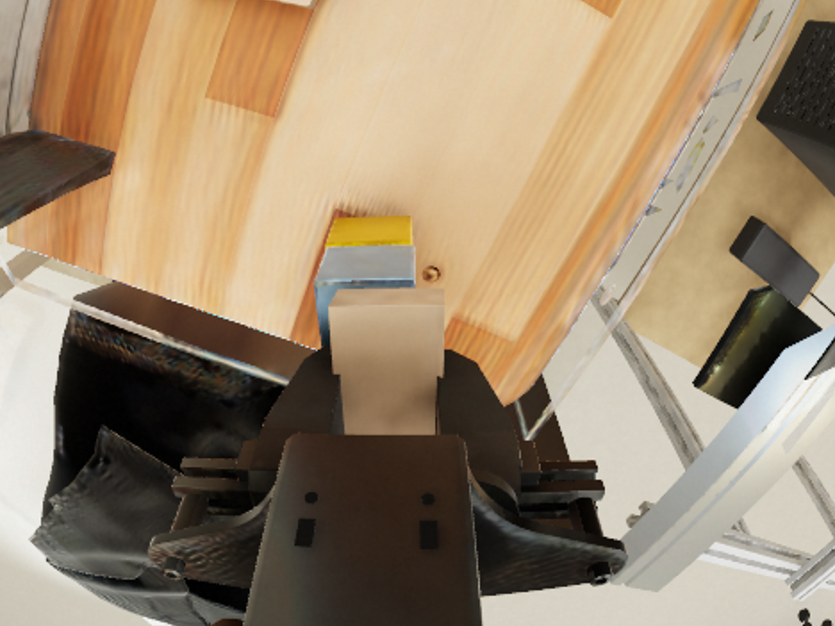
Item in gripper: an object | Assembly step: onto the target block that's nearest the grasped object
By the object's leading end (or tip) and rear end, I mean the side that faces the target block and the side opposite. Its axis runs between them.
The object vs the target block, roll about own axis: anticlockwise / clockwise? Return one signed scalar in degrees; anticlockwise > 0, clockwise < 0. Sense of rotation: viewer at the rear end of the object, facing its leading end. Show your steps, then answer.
Across its leading end, its midline runs from [343, 384] to [442, 385]
Matched to the target block, that would run from [343, 385] to [442, 384]
So it's rolled about 1° clockwise
So: -1

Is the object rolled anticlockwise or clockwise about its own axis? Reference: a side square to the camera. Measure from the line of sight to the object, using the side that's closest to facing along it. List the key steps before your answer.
Across its leading end, its midline runs from [343, 384] to [442, 385]
Square to the camera, that would run from [343, 380] to [441, 388]
So it's rolled about 5° anticlockwise
So: anticlockwise

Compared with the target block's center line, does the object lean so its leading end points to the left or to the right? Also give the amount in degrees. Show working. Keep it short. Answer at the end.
Leading end at [392, 384]
10 mm back along its center line: [391, 401]
If it were straight, that would be at [391, 405]
The difference has a component of 0.7 px to the left
At about 3.59 px/mm, that's 0.7 / 3.59 = 0.2 mm
Its rear end leans asin(0.2 / 10) = 1° that way, so its leading end points to the right
So: 1° right

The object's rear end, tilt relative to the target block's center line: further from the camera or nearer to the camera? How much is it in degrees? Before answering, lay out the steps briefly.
If it were straight, the object would be seen about 36° from end-on
It's seen about 28° from end-on
Its rear end leans 36 - 28 = 8° nearer to the camera, so its leading end points further from the camera
So: 8° nearer
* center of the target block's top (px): [369, 369]
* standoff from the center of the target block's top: 7.0 mm
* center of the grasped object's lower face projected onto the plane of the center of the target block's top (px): [393, 371]
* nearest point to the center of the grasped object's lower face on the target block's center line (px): [367, 383]
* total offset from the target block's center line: 7.3 mm
